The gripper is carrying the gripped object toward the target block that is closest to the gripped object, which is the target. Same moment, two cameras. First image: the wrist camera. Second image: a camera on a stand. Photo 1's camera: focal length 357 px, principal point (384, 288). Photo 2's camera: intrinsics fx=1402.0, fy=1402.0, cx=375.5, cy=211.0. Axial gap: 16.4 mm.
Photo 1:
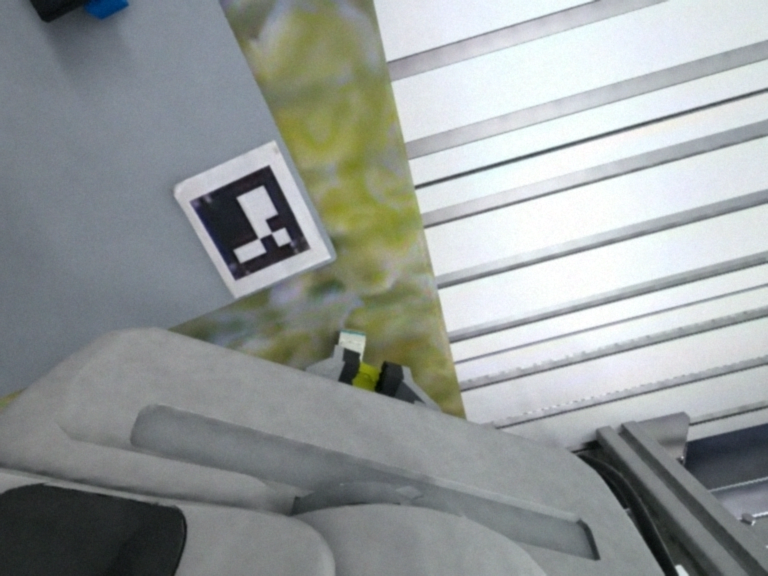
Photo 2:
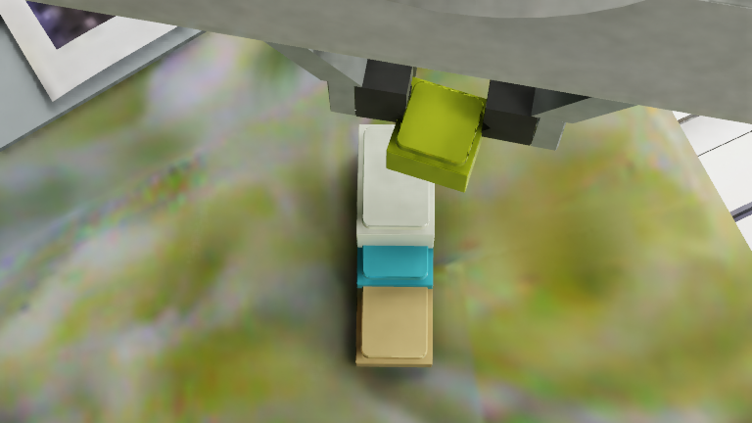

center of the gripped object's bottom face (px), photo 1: (361, 375)
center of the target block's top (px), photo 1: (348, 359)
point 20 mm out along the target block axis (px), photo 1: (346, 378)
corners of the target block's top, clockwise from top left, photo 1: (340, 342), (363, 345), (356, 376), (334, 373)
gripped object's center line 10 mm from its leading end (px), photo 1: (360, 385)
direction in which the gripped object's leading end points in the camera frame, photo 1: [-0.04, -0.32, 0.95]
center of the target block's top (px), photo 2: (396, 175)
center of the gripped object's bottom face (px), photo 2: (437, 143)
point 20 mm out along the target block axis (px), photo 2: (396, 141)
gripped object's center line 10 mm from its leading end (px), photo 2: (439, 124)
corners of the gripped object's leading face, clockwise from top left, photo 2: (411, 95), (488, 119), (464, 193), (385, 168)
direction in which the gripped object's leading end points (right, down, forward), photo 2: [0.00, 0.31, 0.95]
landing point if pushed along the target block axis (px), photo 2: (435, 172)
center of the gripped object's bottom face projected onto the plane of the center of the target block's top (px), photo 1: (361, 360)
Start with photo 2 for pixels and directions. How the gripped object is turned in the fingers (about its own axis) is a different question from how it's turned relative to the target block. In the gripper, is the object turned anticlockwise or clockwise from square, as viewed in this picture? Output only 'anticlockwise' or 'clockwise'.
clockwise
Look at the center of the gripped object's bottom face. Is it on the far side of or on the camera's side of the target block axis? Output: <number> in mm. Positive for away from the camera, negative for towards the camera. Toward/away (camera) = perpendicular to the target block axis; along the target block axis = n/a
1
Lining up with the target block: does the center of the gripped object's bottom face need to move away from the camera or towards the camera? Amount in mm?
towards, 1 mm
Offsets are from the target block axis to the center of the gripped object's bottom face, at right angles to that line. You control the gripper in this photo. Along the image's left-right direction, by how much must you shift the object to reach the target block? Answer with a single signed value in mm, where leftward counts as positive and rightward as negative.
+8 mm
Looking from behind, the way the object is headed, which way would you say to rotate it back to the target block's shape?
Counterclockwise.
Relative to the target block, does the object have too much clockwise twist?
Yes.
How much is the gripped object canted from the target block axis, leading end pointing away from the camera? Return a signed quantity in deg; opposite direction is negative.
0
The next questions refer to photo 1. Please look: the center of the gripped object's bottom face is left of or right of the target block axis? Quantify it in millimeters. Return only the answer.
right, 8 mm
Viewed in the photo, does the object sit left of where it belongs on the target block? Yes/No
No
